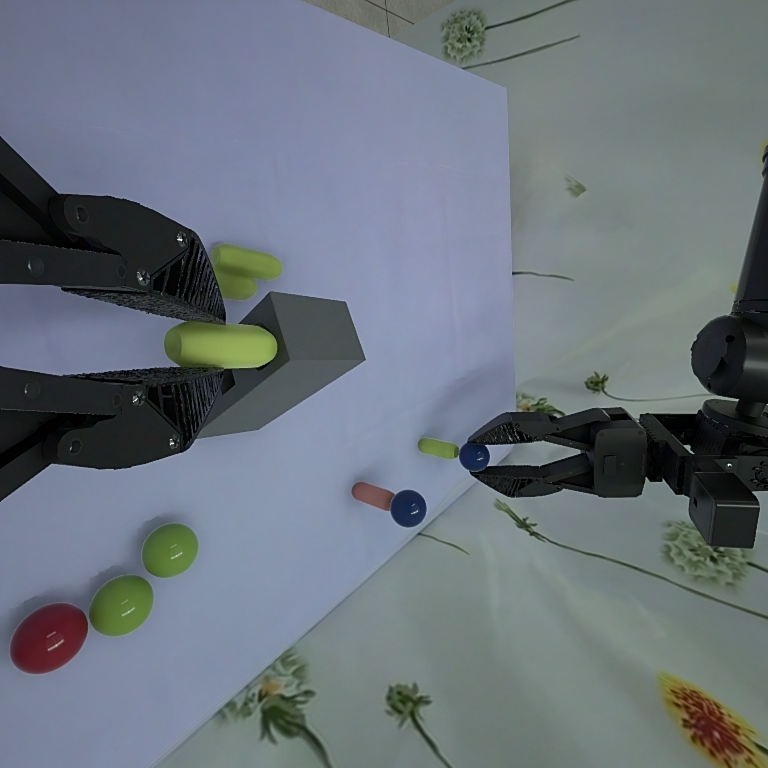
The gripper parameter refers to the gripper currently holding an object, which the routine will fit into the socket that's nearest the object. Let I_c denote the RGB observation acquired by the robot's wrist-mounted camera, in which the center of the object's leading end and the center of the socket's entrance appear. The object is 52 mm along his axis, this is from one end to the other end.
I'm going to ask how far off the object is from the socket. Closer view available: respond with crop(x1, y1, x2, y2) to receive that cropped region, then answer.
crop(90, 210, 350, 470)
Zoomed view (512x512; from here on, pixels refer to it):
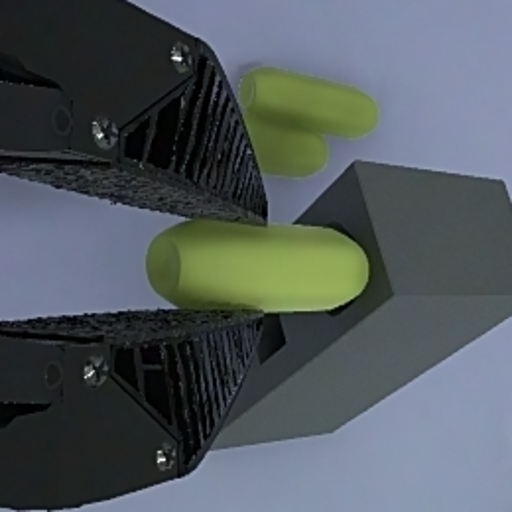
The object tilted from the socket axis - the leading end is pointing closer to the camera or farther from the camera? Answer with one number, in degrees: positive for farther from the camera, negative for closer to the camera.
+9
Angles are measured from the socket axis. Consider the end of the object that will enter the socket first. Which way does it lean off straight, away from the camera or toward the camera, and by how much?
Away from the camera, 9°
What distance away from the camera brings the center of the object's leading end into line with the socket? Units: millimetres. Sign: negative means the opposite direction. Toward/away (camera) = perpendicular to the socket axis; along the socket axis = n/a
+9.9
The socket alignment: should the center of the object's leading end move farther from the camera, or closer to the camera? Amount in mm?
9.9 mm farther
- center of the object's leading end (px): x=351, y=269
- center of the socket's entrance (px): x=333, y=268
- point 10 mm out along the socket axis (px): x=300, y=268
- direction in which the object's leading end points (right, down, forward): [0.52, -0.05, 0.85]
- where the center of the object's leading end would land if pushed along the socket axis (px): x=354, y=269
